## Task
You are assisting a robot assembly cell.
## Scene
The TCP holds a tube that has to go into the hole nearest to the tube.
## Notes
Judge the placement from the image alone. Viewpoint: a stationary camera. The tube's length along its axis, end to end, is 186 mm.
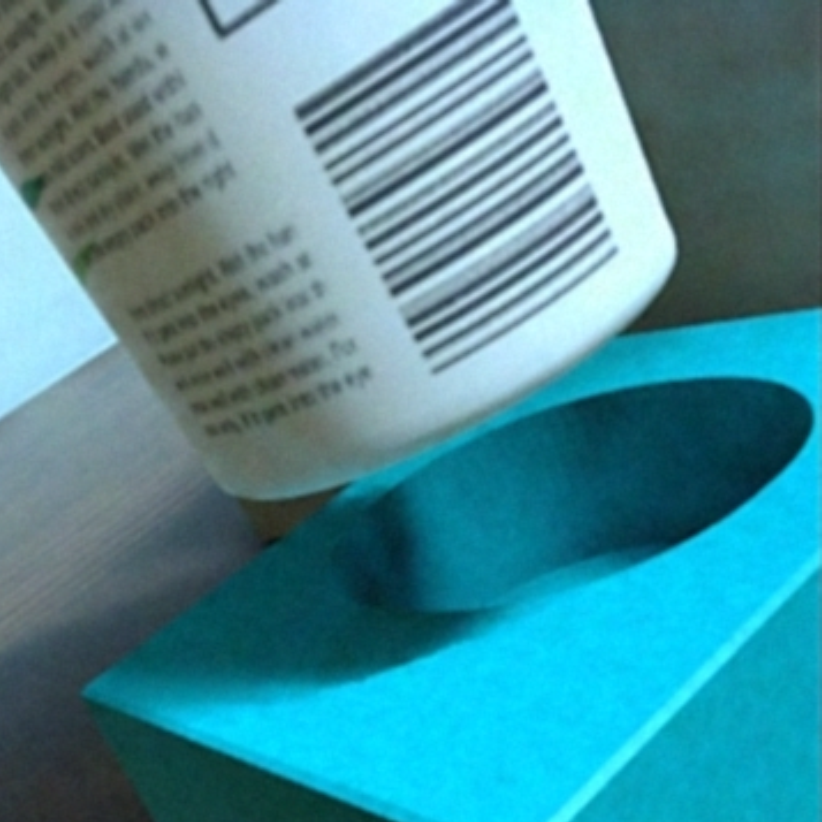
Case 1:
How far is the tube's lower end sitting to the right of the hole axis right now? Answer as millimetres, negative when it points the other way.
-6

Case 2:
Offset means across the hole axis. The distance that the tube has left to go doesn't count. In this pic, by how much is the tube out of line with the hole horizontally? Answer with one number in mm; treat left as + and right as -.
+6 mm

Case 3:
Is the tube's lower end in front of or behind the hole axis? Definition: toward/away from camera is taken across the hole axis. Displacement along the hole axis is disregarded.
in front

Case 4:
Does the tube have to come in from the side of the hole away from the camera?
No

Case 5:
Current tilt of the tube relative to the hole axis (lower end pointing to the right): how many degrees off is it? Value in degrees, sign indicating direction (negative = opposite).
4

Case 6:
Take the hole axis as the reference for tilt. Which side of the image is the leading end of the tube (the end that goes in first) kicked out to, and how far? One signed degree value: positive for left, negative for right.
-4°

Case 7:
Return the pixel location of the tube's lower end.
(428, 371)

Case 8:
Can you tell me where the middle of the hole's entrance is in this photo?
(545, 487)

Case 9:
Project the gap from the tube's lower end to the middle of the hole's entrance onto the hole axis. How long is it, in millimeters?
21 mm

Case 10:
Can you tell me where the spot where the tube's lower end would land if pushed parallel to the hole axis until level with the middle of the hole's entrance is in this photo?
(500, 540)
